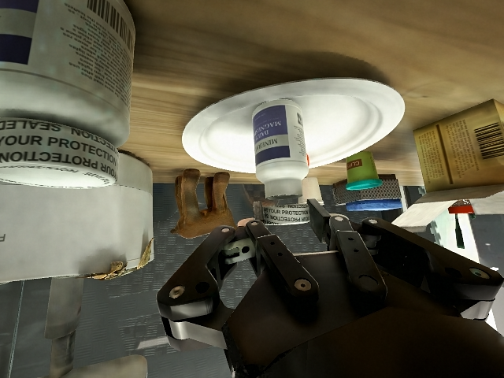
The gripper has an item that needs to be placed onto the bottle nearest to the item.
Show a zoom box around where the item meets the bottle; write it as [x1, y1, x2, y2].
[230, 160, 330, 260]
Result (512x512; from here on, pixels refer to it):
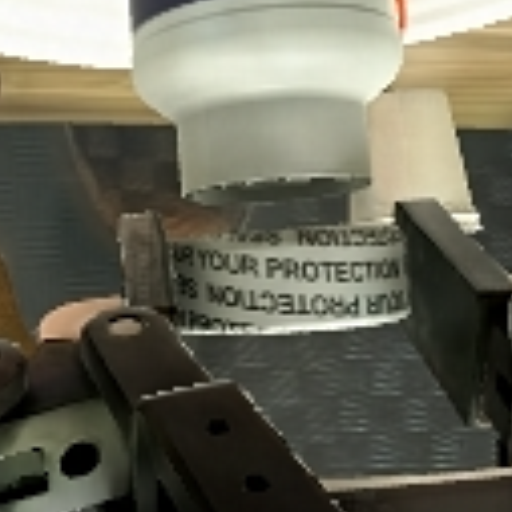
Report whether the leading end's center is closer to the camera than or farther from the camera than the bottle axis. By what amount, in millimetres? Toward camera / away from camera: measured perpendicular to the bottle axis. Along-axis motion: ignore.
Hard to tell from this view: probably between 10.0 mm closer and 12.0 mm farther. I'd look again from closer, or from another side.
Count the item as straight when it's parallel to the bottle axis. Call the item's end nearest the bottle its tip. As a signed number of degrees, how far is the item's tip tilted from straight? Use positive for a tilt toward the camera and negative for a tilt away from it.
+4°
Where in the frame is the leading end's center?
(280, 231)
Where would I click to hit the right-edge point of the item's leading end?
(399, 221)
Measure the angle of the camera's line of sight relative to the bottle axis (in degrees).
83°
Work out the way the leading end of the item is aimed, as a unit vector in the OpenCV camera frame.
[-0.08, -0.99, 0.11]
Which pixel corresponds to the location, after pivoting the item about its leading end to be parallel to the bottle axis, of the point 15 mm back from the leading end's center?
(288, 321)
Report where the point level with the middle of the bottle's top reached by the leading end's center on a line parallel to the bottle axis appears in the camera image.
(276, 191)
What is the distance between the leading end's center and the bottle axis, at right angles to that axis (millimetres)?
0.3 mm
